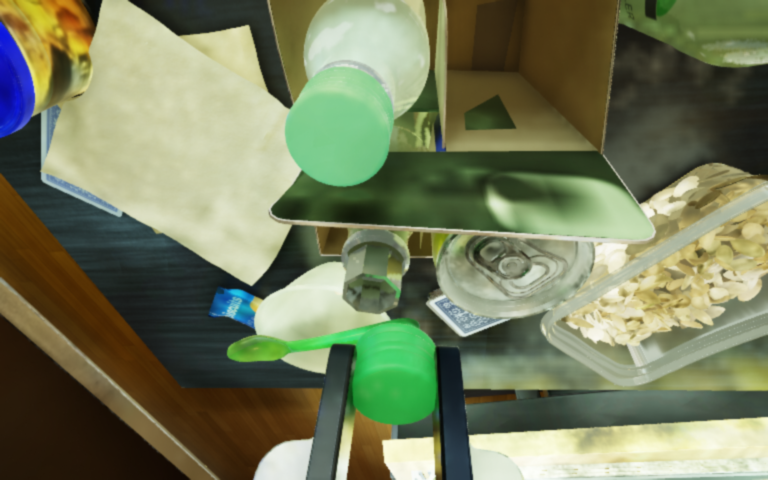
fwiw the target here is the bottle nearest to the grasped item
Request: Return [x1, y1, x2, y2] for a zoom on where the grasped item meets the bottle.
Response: [320, 210, 530, 420]
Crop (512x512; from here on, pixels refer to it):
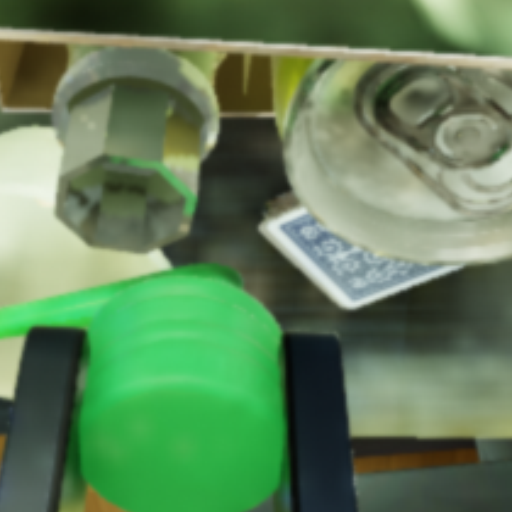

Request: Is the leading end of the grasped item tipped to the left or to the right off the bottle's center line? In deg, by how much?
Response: 0.0°

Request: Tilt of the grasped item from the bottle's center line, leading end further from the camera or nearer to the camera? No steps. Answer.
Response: Further

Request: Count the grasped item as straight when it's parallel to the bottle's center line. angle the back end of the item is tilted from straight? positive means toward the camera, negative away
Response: +9.0°

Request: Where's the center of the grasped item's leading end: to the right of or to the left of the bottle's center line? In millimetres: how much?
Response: 10 mm right

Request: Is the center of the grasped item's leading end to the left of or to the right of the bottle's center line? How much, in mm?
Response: 10 mm right

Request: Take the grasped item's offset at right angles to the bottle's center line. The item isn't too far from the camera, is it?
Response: Yes, it is.

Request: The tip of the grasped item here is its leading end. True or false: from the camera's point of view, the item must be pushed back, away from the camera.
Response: False
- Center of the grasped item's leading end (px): x=185, y=341
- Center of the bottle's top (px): x=124, y=206
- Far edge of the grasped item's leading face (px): x=177, y=406
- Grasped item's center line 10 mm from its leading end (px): x=182, y=403
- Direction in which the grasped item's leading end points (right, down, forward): [0.06, -0.50, 0.86]
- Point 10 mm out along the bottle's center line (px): x=117, y=264

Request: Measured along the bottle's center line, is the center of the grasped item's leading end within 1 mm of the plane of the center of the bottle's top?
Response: No
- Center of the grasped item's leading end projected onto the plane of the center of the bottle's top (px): x=189, y=250
